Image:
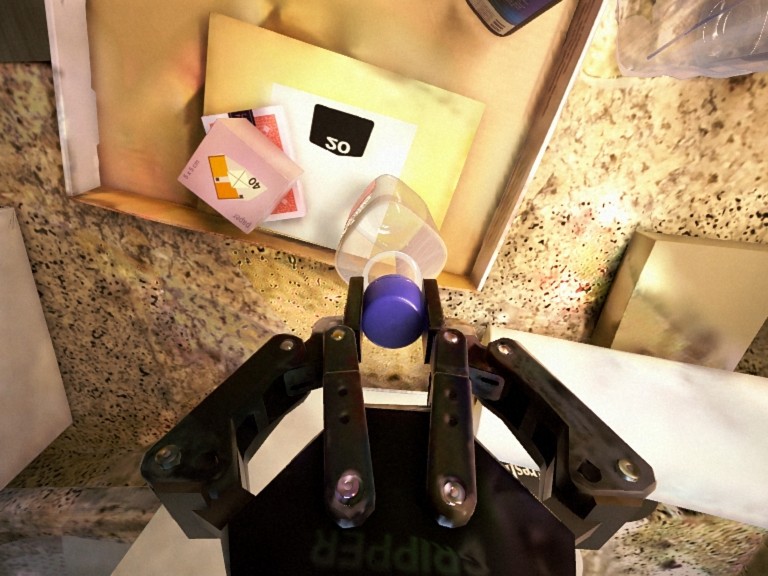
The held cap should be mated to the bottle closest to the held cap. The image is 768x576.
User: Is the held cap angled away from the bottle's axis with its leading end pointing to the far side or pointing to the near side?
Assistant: Near side
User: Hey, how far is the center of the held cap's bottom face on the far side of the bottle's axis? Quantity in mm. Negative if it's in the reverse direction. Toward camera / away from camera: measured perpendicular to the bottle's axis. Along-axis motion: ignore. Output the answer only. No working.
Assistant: -0.8
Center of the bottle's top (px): (391, 293)
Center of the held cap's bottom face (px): (392, 299)
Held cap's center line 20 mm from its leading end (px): (393, 322)
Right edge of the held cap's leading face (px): (422, 298)
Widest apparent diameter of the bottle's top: 45 px
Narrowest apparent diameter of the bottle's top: 39 px
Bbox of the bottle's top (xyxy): [369, 273, 414, 312]
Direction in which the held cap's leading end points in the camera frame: [0.01, -0.49, 0.87]
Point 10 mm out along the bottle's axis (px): (392, 302)
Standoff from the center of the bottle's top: 8.3 mm
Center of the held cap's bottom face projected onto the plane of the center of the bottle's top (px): (392, 292)
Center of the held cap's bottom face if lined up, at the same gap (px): (392, 301)
